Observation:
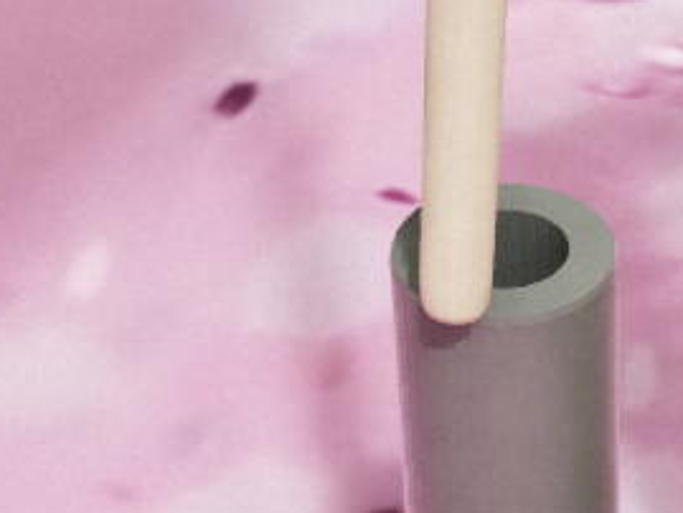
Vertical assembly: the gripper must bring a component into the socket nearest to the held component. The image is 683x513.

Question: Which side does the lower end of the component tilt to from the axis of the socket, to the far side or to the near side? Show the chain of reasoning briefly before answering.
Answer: Lower end at x=454, y=312
10 mm back along its center line: x=459, y=178
If it were straight, that would be at x=448, y=188
The difference has a component of 10.0 px to the far side
At about 9.41 px/mm, that's 10.0 / 9.41 = 1.1 mm
Its top leans asin(1.1 / 10) = 6° that way, so its lower end points to the near side
Final answer: near side
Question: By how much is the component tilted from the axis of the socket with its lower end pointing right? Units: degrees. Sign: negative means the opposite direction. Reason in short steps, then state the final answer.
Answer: Lower end at x=454, y=312
10 mm back along its center line: x=459, y=178
If it were straight, that would be at x=448, y=188
The difference has a component of 11.4 px right
At about 16.19 px/mm, that's 11.4 / 16.19 = 0.7 mm
Its top leans asin(0.7 / 10) = 4° that way, so its lower end points left
Final answer: -4
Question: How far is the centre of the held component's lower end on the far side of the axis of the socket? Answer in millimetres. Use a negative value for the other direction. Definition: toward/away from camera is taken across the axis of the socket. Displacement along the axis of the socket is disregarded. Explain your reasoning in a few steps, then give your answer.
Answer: Lower end at x=454, y=312, socket at x=503, y=248
Gap along the axis ≈ 0.5 mm
Pushed straight in, it lands at x=455, y=317
Its miss has a component of 67.4 px to the near side
Scale that way ≈ 9.36 px/mm
Offset = 67.4 / 9.36 = 7.2 mm
Final answer: -7.2
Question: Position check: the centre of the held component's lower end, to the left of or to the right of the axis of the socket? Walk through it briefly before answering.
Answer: Lower end at x=454, y=312, socket at x=503, y=248
Gap along the axis ≈ 0.5 mm
Pushed straight in, it lands at x=455, y=317
Its miss has a component of 51.6 px left
Scale that way ≈ 15.42 px/mm
Offset = 51.6 / 15.42 = 3.3 mm
Final answer: left
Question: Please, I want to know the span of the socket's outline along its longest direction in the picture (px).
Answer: 132
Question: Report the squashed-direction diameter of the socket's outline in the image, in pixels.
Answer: 79
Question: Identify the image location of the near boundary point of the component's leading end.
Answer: x=455, y=330
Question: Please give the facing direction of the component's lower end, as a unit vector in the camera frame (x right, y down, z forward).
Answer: [-0.14, 0.83, 0.54]
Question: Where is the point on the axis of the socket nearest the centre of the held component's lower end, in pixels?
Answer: x=503, y=243
